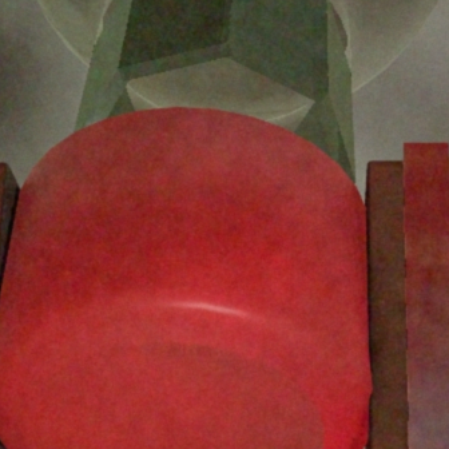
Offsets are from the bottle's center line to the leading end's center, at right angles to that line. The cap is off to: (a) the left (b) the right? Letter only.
a
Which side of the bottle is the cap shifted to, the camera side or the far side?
The far side, 3.0 mm.
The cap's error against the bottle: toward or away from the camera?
Away
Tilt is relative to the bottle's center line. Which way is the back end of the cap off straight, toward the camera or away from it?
Away from the camera, by 12°.
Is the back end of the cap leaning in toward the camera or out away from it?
away
